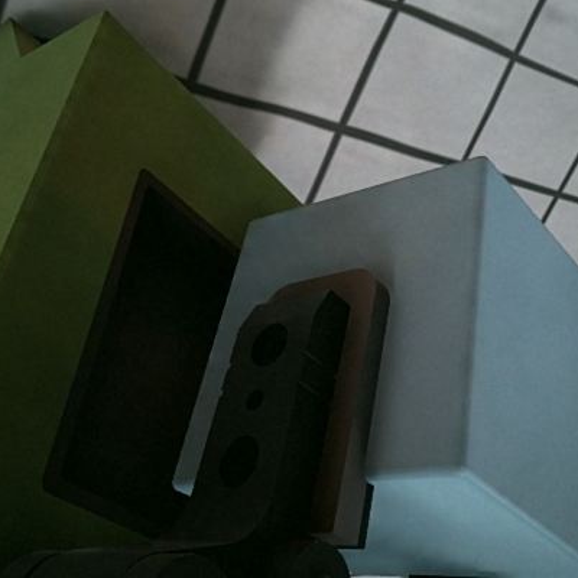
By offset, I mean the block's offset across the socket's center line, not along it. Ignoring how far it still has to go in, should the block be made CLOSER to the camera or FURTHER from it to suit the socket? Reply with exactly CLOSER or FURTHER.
CLOSER

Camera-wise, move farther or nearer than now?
Nearer

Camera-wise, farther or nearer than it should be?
Farther

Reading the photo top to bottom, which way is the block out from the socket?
Toward the bottom

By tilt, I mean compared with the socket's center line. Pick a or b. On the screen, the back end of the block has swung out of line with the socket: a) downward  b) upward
a

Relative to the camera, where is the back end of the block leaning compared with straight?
Toward the camera

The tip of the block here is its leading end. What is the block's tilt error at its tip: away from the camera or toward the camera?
The tip is off by 7° away from the camera.

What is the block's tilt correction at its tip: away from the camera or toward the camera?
The tip needs 7° toward the camera.
